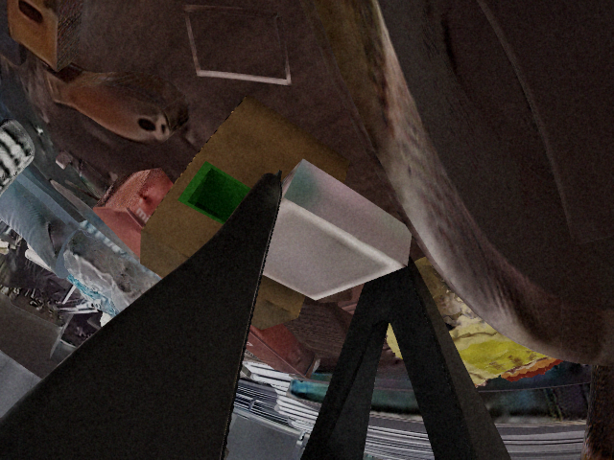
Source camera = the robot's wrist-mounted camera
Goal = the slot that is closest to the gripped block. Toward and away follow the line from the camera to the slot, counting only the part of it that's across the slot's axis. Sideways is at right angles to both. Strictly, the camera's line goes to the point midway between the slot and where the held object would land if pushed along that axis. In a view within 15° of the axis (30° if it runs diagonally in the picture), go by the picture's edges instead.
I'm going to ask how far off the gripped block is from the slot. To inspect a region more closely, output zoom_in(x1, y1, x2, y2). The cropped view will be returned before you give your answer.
zoom_in(110, 40, 450, 380)
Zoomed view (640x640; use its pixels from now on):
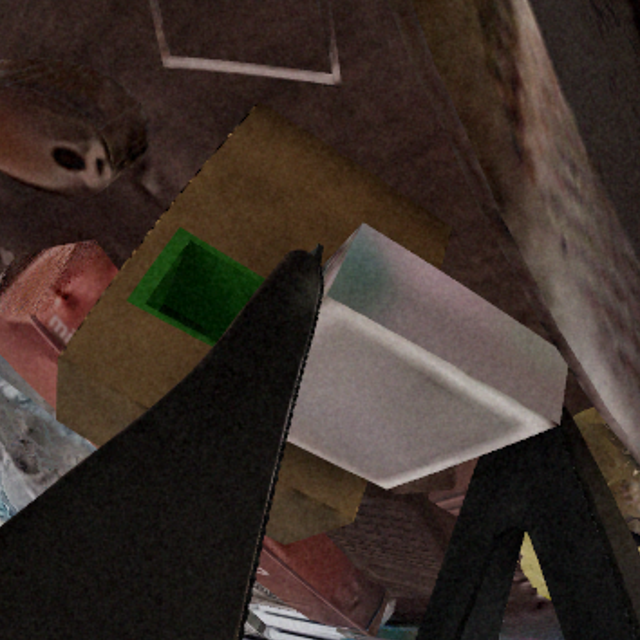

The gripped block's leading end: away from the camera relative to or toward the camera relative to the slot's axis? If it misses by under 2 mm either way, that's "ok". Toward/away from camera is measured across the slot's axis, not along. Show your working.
Leading end at (318,421), slot at (252,321)
Gap along the axis ≈ 0.0 mm
Pushed straight in, it lands at (318,421)
Its miss has a component of 26.6 px toward the camera
Scale that way ≈ 4.61 px/mm
Offset = 26.6 / 4.61 = 5.8 mm
Answer: toward

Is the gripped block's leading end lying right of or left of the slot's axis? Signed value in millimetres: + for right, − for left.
21.8

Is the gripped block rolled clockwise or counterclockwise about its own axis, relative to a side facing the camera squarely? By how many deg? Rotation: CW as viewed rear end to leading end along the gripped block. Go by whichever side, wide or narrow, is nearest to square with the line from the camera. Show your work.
Across its leading end, its midline runs from (237,373) to (393,465)
Square to the camera, that would run from (267,343) to (369,499)
So it's rolled about 30° counterclockwise
Answer: counterclockwise, 30°

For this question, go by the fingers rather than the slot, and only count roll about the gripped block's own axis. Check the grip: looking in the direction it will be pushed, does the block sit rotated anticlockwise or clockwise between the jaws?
It sits rotated clockwise between the jaws.

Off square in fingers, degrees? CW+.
+4°

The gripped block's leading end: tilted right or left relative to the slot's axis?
left

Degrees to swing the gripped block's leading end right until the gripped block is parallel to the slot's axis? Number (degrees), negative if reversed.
2

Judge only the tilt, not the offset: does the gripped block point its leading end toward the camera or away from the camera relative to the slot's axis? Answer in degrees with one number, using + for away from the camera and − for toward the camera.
1

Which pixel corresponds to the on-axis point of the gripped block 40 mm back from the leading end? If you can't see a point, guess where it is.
(447,337)

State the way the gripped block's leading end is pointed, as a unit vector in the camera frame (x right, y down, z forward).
[-0.49, 0.36, 0.79]

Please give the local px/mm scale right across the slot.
5.3

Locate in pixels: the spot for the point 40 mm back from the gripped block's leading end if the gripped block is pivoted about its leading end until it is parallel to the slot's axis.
(442,328)

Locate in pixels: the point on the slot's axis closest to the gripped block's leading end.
(252,321)

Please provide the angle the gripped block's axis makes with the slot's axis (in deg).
2°
